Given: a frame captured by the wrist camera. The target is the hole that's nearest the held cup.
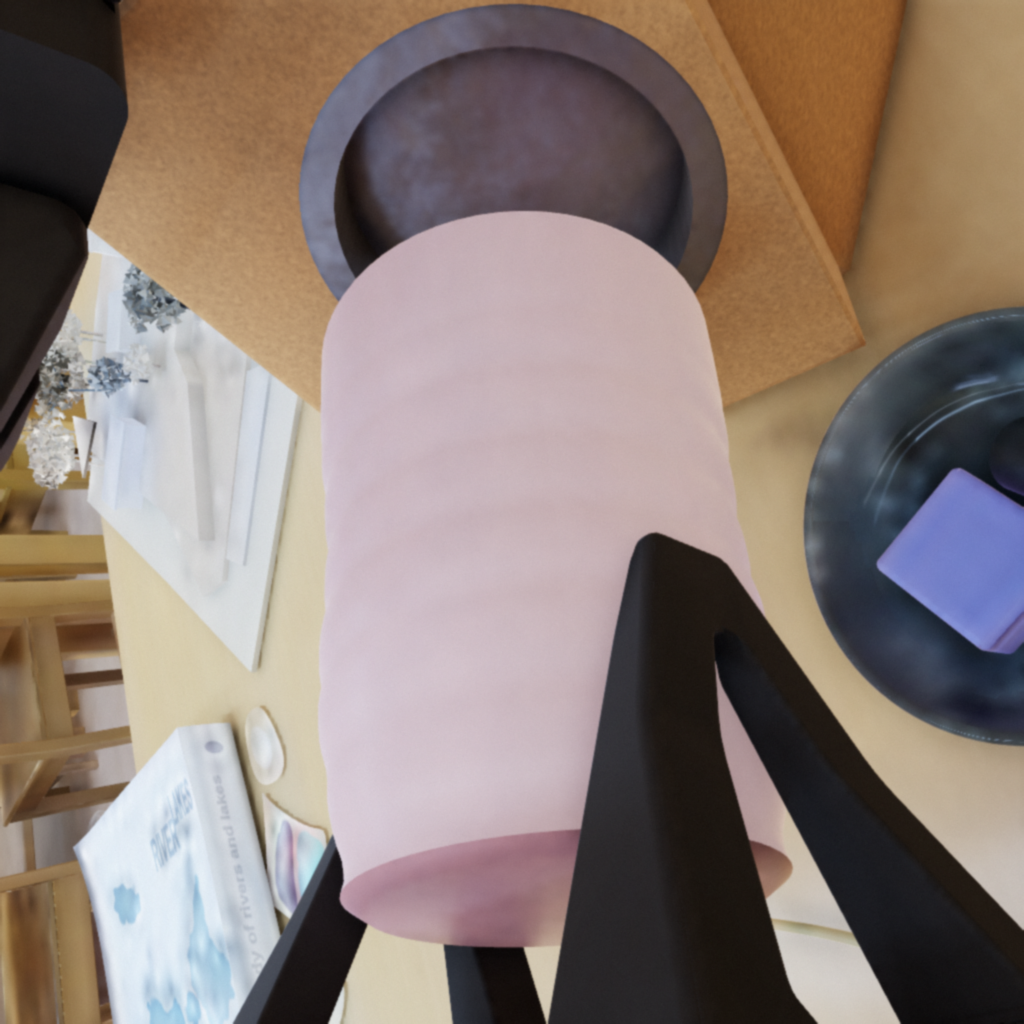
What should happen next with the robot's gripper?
Swing the held cup's tail end 3° left, pivoting on its leading end. Shift the held cup 0.6 mm left and 9.5 mm closer to the camera. Then slide it straight in.
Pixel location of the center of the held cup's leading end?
x=515, y=372
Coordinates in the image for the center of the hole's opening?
x=513, y=228
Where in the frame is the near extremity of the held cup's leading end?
x=517, y=207
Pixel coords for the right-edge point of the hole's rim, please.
x=690, y=229
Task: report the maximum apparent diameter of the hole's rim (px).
359 px
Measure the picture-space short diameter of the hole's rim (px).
312 px
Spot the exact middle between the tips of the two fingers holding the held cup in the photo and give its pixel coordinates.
x=530, y=653
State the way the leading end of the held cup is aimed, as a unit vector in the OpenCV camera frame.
[-0.05, -0.81, 0.58]
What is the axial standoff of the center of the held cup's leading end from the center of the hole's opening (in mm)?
35.5 mm
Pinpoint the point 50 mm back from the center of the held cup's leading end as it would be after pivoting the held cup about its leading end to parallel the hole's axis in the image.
x=515, y=576
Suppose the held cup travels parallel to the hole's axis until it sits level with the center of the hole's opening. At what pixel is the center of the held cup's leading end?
x=516, y=264
